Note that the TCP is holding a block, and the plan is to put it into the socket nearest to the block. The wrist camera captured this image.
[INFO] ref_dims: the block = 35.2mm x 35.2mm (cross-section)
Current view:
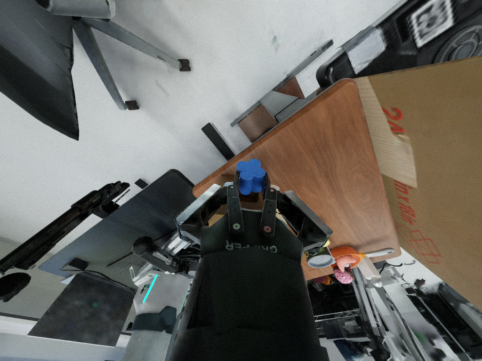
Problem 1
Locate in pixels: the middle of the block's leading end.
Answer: (249, 184)

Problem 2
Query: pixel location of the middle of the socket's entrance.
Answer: (247, 193)

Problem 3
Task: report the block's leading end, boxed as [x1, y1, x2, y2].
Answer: [235, 174, 263, 196]

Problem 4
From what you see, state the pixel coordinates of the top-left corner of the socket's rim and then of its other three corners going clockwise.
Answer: (236, 185), (258, 187), (259, 203), (233, 200)

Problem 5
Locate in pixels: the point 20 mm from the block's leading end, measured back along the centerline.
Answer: (249, 177)

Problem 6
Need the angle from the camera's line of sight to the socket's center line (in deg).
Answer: 50

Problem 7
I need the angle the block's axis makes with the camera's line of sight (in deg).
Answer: 35

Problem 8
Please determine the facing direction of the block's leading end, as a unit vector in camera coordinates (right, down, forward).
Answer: [-0.01, 0.59, 0.81]

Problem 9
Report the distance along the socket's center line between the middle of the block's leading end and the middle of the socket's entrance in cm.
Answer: 1.9 cm

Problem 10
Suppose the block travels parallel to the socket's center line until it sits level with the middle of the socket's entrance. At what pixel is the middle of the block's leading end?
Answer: (248, 193)

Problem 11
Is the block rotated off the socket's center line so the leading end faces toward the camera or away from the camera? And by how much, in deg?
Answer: 19 degrees away

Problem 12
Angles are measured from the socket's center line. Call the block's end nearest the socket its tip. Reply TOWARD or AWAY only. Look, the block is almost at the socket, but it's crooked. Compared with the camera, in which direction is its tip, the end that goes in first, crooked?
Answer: AWAY

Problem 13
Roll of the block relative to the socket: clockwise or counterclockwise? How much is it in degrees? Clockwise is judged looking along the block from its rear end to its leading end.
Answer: 20 degrees counterclockwise

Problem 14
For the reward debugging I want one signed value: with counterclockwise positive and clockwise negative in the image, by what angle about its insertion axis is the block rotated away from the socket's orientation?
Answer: 20°

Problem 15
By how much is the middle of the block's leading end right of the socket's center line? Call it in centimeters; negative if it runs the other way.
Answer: 0.2

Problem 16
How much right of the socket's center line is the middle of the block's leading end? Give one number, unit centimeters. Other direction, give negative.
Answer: 0.2

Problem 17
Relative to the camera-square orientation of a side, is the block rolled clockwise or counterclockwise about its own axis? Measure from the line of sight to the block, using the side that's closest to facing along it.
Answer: counterclockwise

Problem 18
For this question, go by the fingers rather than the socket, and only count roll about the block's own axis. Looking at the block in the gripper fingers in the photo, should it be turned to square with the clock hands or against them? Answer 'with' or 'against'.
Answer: with

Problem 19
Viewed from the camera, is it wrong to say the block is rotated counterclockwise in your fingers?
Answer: No

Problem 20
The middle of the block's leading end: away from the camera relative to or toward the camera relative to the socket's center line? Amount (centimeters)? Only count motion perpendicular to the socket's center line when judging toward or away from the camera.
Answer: Unclear from this view: probably between 0.9 cm toward and 0.2 cm away. I'd look again from closer, or from another side.
